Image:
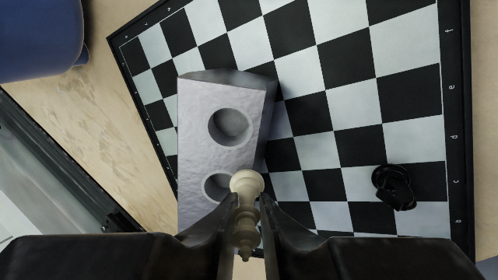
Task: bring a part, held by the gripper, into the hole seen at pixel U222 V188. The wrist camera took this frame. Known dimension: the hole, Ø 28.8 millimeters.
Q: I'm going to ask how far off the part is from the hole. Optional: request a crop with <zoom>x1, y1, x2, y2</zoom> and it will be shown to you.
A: <zoom>180, 120, 340, 280</zoom>
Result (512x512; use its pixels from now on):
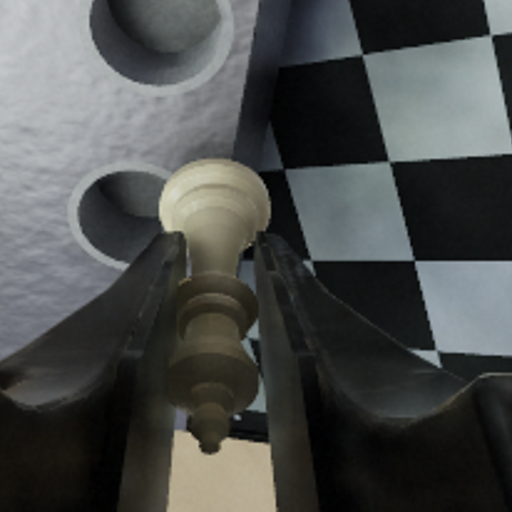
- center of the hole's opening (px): [135, 219]
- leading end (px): [215, 202]
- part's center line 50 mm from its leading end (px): [211, 386]
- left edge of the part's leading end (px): [161, 195]
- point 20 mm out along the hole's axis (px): [121, 275]
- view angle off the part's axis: 38°
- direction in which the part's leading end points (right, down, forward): [0.01, -0.44, 0.90]
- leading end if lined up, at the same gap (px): [132, 229]
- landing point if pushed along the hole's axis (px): [215, 192]
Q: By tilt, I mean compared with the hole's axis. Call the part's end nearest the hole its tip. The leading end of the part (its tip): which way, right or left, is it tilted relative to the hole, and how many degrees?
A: Left, 2°
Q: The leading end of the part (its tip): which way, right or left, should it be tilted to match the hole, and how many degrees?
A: Right, 2°
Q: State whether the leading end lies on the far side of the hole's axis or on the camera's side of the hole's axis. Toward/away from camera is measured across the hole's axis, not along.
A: camera's side
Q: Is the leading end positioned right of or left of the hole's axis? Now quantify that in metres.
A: right, 0.0185 m
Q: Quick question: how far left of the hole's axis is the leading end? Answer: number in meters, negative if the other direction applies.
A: -0.0185
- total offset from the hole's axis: 0.0218 m
